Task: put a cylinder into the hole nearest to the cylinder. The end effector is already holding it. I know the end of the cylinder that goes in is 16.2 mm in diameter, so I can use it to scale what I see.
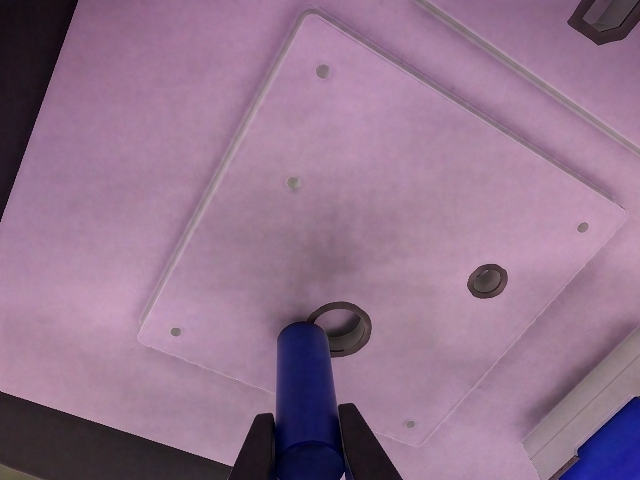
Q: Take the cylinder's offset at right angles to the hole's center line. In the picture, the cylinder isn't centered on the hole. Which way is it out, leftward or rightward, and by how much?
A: Leftward, 11.6 mm
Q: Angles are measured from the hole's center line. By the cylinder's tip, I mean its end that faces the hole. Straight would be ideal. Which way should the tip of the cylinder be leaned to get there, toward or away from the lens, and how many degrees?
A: Toward the lens, 4°
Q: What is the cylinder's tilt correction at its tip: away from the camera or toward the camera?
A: The tip needs 4° toward the camera.
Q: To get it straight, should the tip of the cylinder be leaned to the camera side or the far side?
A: Lean it 4° to the camera side.
